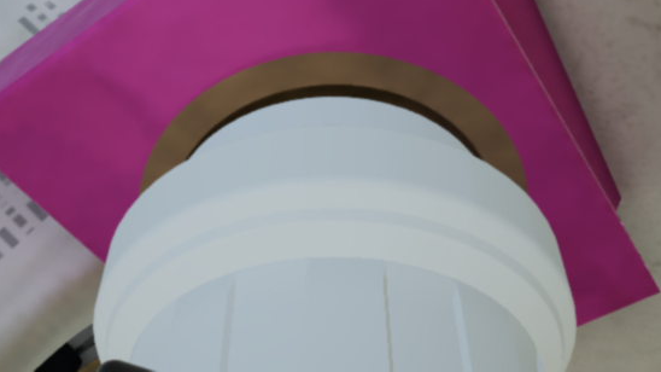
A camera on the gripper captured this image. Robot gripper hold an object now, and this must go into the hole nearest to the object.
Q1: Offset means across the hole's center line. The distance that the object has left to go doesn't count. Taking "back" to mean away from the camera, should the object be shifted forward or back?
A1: back

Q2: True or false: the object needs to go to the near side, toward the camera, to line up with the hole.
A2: False

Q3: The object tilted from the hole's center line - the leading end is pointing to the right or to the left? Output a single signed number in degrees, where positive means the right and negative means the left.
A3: +1

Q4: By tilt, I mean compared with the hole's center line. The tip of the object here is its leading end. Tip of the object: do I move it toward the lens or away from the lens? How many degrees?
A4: Away from the lens, 5°

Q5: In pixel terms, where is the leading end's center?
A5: (331, 226)

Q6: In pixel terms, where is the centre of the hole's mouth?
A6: (332, 226)

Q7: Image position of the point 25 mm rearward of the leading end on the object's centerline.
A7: (332, 342)

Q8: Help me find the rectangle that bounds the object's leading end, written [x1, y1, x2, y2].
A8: [171, 95, 492, 325]

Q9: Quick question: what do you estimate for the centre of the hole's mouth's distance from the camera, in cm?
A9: 13.8 cm

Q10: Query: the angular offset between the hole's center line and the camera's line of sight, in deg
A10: 40°

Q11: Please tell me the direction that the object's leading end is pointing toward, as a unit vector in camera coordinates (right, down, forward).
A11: [0.02, -0.64, 0.77]

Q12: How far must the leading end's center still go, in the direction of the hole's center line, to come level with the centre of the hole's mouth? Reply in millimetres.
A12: 3.6 mm

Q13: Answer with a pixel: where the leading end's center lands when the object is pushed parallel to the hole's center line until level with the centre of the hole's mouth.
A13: (330, 214)

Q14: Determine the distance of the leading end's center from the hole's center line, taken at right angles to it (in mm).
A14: 3.0 mm
